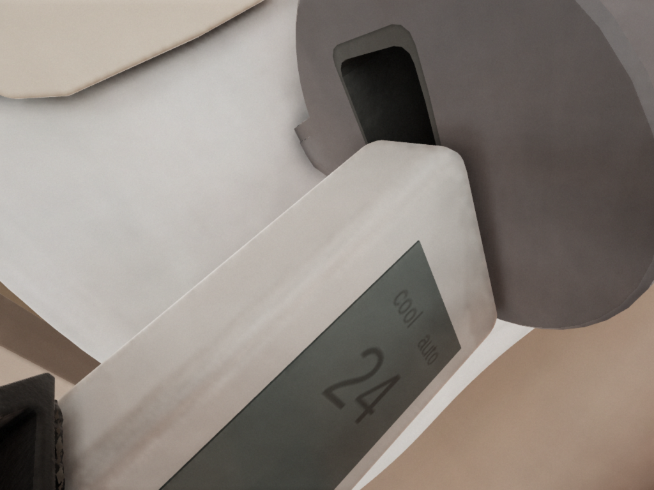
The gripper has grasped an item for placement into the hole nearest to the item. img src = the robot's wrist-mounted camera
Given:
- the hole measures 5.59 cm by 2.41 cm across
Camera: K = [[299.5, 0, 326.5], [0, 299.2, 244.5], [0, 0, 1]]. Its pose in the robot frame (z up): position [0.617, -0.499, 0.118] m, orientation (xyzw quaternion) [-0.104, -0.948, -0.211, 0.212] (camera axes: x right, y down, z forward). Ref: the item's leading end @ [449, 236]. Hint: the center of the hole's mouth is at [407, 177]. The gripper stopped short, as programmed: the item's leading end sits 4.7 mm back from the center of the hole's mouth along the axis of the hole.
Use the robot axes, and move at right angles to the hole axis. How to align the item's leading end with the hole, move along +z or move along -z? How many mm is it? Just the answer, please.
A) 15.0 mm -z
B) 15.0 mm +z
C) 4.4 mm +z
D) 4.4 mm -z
A

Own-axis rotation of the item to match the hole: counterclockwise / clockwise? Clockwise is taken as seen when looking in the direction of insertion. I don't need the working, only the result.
counterclockwise

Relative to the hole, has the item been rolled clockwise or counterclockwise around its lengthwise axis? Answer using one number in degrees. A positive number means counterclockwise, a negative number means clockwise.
-1.5

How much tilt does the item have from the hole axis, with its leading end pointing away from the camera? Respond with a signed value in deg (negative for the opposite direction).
+1.1

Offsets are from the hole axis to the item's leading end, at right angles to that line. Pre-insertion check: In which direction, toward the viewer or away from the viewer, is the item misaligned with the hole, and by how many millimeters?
Toward the viewer, 6.0 mm

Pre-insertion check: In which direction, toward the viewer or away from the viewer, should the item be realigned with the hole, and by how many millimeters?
Away from the viewer, 6.0 mm

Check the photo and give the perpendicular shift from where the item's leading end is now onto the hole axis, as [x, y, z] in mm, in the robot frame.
[3.2, -8.1, -15.0]

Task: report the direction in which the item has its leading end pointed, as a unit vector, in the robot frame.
[-0.91, -0.41, -0.06]
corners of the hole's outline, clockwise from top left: [336, 62], [410, 41], [468, 276], [406, 242]
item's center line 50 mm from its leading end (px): [268, 414]
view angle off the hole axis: 61.0°
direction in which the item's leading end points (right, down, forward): [0.73, -0.65, 0.19]
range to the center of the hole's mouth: 7.6 cm
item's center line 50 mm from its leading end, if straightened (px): [256, 395]
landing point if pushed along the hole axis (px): [465, 223]
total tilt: 4.6°
